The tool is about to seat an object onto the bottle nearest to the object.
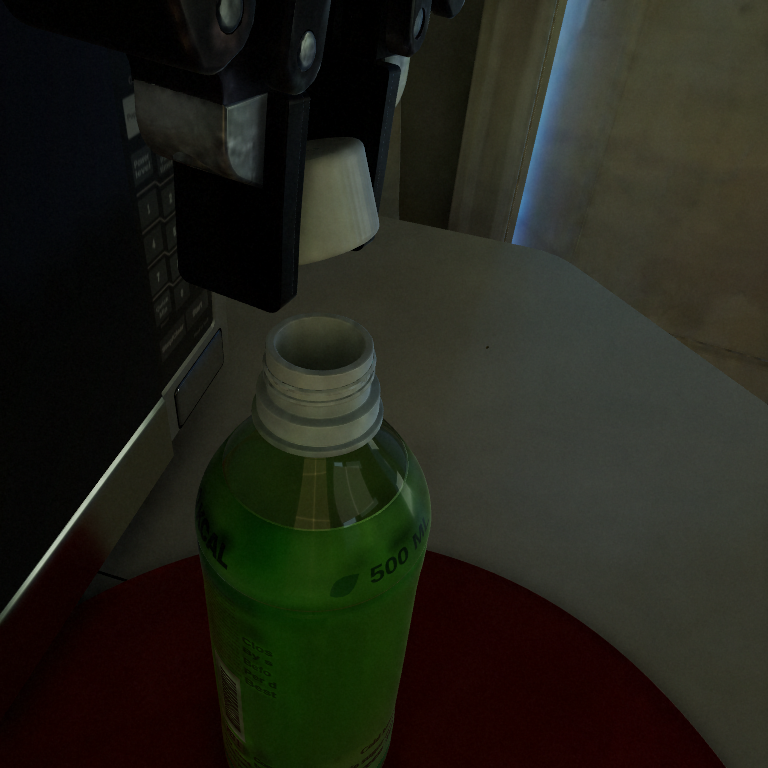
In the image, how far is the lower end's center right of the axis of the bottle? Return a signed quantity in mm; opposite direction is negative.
-3.5
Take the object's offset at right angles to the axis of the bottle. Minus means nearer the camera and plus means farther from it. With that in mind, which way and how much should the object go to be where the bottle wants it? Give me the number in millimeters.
+6.3 mm
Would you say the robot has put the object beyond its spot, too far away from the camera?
No
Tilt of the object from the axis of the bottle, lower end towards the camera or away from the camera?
Towards
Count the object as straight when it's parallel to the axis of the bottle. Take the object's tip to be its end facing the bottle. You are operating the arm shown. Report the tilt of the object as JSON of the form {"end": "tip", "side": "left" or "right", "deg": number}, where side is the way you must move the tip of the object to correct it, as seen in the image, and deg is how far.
{"end": "tip", "side": "left", "deg": 14}
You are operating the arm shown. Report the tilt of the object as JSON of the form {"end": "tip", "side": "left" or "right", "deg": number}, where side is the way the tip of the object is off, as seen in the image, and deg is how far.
{"end": "tip", "side": "right", "deg": 14}
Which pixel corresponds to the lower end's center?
[305, 244]
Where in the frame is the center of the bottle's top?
[320, 341]
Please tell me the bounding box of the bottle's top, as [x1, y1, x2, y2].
[265, 311, 374, 375]
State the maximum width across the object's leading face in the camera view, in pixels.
153
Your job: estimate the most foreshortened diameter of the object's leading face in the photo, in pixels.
39
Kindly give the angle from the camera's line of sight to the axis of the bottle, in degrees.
54
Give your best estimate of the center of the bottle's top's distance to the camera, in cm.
15.9 cm
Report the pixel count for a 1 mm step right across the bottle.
4.4
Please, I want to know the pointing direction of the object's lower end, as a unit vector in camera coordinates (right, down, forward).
[0.18, 0.87, 0.45]
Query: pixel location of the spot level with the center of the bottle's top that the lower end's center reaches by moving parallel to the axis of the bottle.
[304, 358]
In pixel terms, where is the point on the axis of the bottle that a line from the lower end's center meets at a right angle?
[323, 230]
